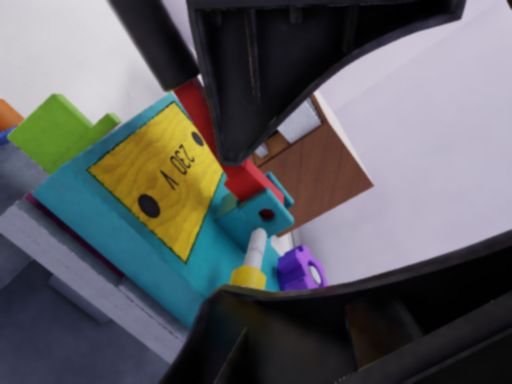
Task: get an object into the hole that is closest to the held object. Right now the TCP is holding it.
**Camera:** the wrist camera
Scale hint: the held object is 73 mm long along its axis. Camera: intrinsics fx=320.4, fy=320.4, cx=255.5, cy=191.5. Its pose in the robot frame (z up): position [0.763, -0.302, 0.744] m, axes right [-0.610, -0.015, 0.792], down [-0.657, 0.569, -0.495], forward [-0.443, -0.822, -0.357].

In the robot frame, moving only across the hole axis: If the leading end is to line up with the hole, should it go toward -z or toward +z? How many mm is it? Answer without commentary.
-z, 0.6 mm
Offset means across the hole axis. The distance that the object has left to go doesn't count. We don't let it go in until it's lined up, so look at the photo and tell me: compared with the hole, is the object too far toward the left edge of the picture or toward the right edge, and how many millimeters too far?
Toward the left edge, 2.2 mm
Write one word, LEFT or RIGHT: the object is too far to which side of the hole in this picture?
LEFT
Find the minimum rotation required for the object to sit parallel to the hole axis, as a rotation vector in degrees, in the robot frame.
[3, 0, 1]
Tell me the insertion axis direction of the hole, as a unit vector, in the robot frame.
[-0.13, -0.99, 0.01]
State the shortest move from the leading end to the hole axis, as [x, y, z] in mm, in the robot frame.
[-3.8, 0.5, -0.6]
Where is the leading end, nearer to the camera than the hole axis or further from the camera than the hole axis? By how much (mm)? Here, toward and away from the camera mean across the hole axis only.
nearer, 3.2 mm
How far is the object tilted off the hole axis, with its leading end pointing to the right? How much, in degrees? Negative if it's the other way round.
3
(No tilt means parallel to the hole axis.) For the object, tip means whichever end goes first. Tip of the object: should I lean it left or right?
Left.
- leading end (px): [260, 231]
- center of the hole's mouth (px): [266, 216]
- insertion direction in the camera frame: [0.10, -0.48, 0.87]
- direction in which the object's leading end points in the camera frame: [0.16, -0.50, 0.85]
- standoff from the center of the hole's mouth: 19.9 mm
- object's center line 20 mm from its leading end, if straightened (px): [256, 256]
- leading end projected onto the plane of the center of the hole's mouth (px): [263, 211]
